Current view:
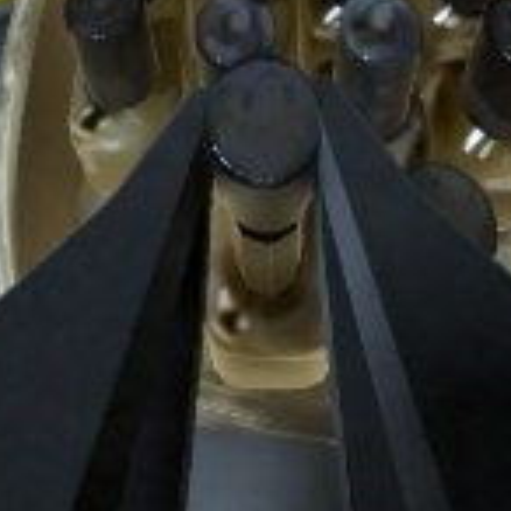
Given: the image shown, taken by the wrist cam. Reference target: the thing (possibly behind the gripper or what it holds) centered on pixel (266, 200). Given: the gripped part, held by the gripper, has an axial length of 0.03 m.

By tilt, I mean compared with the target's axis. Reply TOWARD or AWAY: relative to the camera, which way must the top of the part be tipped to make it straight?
AWAY
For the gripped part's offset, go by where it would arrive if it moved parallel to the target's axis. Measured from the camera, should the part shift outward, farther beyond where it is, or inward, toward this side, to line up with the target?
Inward
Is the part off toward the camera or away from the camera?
away from the camera
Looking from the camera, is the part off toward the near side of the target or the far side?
Far side
